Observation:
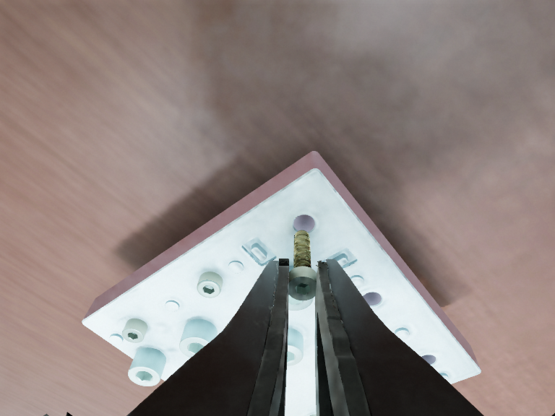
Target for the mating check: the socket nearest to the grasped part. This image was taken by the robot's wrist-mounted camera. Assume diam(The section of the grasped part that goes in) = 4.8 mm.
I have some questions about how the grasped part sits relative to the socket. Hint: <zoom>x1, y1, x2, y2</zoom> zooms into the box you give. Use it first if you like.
<zoom>250, 210, 360, 320</zoom>
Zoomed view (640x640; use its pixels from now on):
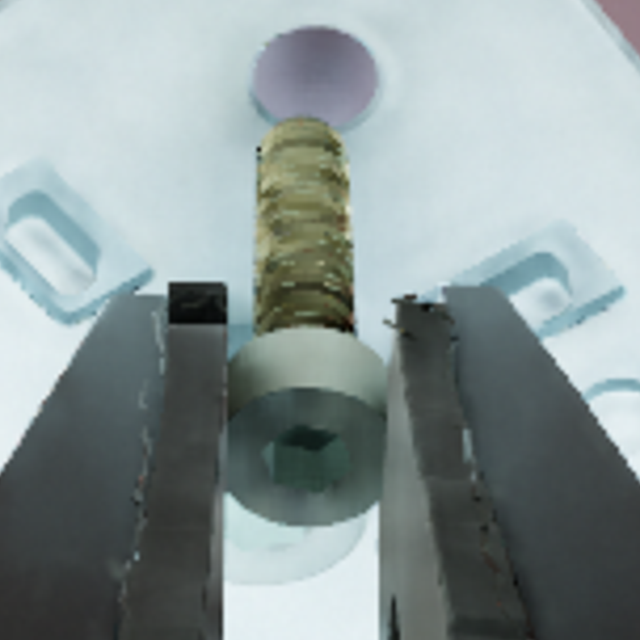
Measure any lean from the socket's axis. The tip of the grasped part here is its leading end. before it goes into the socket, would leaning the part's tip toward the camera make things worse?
no
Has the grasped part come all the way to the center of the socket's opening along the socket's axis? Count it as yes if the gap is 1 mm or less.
Yes
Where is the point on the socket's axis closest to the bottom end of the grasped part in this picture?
(315, 90)
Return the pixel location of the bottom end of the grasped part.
(301, 143)
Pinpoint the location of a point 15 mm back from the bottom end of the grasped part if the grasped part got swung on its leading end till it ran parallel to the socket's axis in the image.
(301, 332)
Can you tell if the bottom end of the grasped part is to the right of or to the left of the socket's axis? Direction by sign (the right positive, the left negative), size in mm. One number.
-0.8
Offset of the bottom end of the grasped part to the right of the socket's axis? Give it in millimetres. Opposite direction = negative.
-0.8
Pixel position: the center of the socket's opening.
(315, 82)
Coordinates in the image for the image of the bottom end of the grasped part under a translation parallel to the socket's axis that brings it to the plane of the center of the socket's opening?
(301, 134)
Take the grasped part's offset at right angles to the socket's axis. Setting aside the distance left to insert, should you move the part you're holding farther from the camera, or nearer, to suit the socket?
Nearer
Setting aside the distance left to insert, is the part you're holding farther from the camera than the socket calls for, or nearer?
Farther
